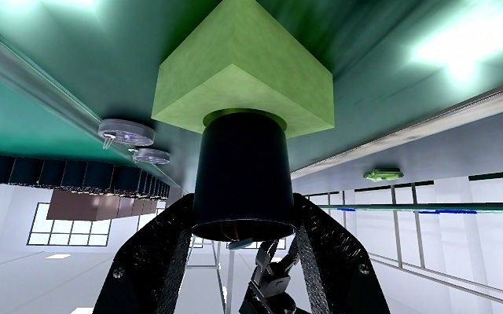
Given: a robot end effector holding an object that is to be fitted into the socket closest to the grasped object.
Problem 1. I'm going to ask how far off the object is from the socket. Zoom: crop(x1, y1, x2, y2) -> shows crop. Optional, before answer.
crop(150, 90, 350, 290)
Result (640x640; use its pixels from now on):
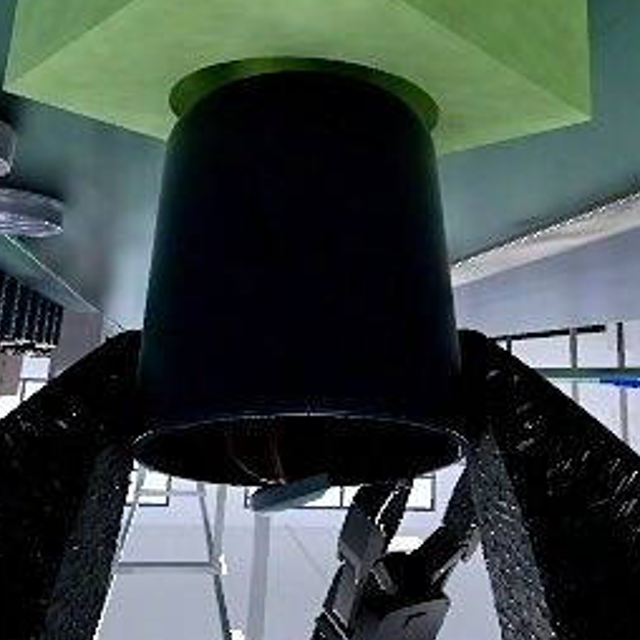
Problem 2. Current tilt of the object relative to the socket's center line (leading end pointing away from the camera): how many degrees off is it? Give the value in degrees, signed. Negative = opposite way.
18
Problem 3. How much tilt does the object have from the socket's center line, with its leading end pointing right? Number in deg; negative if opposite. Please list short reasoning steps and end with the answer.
Leading end at (301, 157)
50 mm back along its center line: (300, 361)
If it were straight, that would be at (288, 374)
The difference has a component of 11.1 px right
At about 4.76 px/mm, that's 11.1 / 4.76 = 2.3 mm
Its tail end leans asin(2.3 / 50) = 3° that way, so its leading end points left
=> -3
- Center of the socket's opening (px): (304, 116)
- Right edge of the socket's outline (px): (437, 125)
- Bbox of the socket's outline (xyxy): [168, 56, 439, 157]
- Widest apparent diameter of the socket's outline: 271 px
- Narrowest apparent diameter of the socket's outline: 100 px
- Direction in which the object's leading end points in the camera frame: [-0.02, -0.86, 0.52]
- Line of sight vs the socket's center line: 69°
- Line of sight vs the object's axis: 54°
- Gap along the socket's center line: 10.2 mm
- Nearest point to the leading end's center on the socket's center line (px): (302, 156)
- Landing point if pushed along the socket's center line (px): (303, 117)
